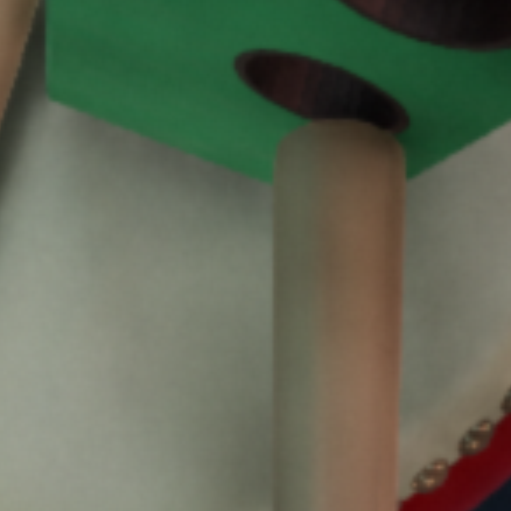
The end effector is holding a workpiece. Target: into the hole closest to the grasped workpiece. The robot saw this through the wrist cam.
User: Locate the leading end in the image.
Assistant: [340, 133]
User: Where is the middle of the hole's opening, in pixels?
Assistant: [322, 95]
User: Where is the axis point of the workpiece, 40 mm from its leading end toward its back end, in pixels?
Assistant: [335, 467]
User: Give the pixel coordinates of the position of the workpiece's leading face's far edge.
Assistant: [335, 153]
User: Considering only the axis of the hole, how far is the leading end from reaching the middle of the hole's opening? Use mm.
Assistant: 2.4 mm
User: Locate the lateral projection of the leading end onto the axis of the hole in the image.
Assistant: [316, 117]
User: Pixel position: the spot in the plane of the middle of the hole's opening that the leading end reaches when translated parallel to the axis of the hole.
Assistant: [345, 112]
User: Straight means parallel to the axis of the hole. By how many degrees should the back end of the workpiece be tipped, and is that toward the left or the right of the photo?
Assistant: 15°, toward the left.
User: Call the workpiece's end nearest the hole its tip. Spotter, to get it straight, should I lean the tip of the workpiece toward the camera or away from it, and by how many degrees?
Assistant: Toward the camera, 3°
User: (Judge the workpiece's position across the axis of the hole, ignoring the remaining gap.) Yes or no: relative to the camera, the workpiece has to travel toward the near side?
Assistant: Yes
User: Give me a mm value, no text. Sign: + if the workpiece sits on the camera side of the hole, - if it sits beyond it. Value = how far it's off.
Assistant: -3.1
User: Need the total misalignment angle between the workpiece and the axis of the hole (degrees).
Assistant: 15°
